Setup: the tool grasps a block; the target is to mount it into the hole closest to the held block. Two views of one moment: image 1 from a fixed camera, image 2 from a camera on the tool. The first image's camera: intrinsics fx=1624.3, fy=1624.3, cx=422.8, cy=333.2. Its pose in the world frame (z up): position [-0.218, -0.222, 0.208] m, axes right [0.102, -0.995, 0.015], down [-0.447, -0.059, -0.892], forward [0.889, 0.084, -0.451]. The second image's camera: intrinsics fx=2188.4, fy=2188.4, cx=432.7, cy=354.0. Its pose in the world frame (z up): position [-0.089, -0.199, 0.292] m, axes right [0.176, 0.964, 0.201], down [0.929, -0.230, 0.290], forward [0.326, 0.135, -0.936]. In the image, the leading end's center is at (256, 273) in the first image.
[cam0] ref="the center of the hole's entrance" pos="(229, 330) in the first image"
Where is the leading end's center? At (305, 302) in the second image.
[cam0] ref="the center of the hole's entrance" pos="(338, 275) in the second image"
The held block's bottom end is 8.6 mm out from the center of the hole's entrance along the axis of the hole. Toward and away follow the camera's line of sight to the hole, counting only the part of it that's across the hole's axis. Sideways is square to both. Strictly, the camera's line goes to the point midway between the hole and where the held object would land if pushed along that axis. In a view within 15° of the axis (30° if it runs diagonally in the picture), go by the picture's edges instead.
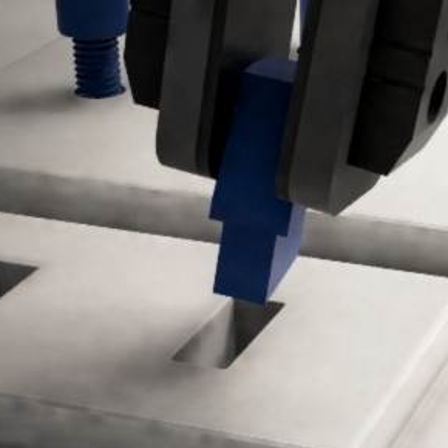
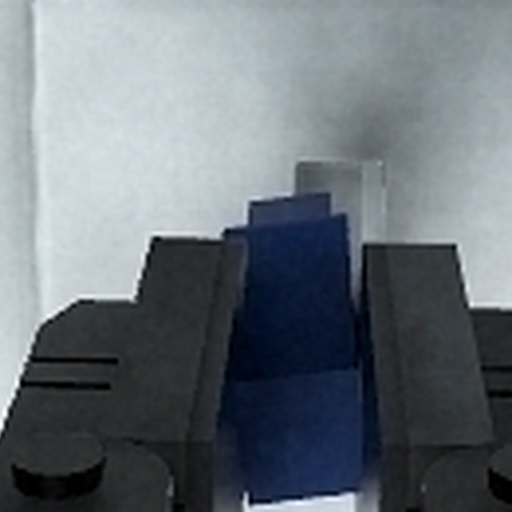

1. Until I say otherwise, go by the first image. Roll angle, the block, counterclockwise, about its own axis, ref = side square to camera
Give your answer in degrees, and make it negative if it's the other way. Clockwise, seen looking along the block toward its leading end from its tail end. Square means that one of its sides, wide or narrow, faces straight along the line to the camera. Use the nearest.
-11

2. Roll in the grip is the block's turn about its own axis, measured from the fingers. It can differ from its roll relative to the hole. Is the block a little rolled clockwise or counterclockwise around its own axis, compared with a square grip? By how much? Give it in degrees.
Counterclockwise, 9°

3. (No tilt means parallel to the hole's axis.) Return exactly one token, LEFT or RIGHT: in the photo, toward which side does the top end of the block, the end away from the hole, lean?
RIGHT

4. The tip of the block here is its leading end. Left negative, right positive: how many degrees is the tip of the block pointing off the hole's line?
-10°

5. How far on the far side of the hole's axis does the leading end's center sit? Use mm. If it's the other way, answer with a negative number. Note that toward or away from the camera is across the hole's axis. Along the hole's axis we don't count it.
-1.8

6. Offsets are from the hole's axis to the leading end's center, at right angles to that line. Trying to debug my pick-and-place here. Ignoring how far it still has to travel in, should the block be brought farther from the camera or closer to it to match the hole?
Farther

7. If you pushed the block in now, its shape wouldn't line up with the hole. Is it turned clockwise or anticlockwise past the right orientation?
It's turned anticlockwise past it.

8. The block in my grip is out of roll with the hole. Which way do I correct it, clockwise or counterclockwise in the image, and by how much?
Clockwise, by 9°.

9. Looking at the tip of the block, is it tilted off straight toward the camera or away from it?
Toward

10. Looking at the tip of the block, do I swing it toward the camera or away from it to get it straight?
Away
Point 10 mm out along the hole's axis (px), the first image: (226, 258)
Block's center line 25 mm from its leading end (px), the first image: (288, 79)
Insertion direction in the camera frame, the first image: [-0.01, 0.89, 0.45]
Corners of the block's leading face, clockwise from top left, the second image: (249, 201), (330, 191), (359, 398), (280, 408)
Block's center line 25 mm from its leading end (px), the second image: (301, 431)
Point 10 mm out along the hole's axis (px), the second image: (358, 307)
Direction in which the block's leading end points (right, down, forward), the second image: [-0.04, -0.39, 0.92]
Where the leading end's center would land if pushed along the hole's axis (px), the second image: (290, 274)
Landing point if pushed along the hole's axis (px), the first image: (259, 335)

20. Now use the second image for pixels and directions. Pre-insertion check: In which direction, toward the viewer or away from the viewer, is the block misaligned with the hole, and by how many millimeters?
Toward the viewer, 2.2 mm

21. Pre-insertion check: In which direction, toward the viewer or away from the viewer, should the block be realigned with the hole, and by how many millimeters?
Away from the viewer, 2.2 mm
